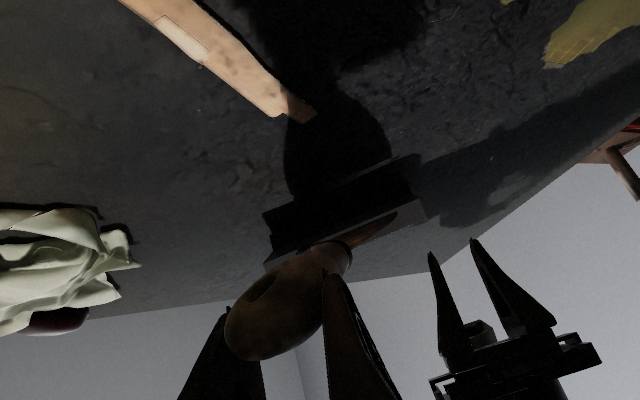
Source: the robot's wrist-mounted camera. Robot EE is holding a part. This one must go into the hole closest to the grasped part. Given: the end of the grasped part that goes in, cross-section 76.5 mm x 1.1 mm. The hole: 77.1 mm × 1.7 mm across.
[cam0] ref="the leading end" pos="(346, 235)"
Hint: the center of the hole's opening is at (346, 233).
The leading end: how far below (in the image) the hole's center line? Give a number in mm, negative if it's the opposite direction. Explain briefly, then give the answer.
Leading end at (346, 235), hole at (346, 233)
Gap along the axis ≈ 3.6 mm
Pushed straight in, it lands at (346, 234)
Its miss has a component of 0.6 px down in the image
Scale that way ≈ 1.41 px/mm
Offset = 0.6 / 1.41 = 0.4 mm
=> 0.4
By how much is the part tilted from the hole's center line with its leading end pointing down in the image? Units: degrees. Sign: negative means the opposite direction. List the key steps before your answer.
Leading end at (346, 235)
50 mm back along its center line: (337, 246)
If it were straight, that would be at (345, 251)
The difference has a component of 4.7 px up in the image
At about 1.71 px/mm, that's 4.7 / 1.71 = 2.7 mm
Its back end leans asin(2.7 / 50) = 3° that way, so its leading end points down in the image
=> 3
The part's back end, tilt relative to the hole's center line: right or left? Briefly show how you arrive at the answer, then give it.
Leading end at (346, 235)
50 mm back along its center line: (337, 246)
If it were straight, that would be at (345, 251)
The difference has a component of 8.0 px left
At about 1.74 px/mm, that's 8.0 / 1.74 = 4.6 mm
Its back end leans asin(4.6 / 50) = 5° that way, so its leading end points right
=> Left
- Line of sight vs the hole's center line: 11°
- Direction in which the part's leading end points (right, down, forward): [0.16, -0.05, 0.99]
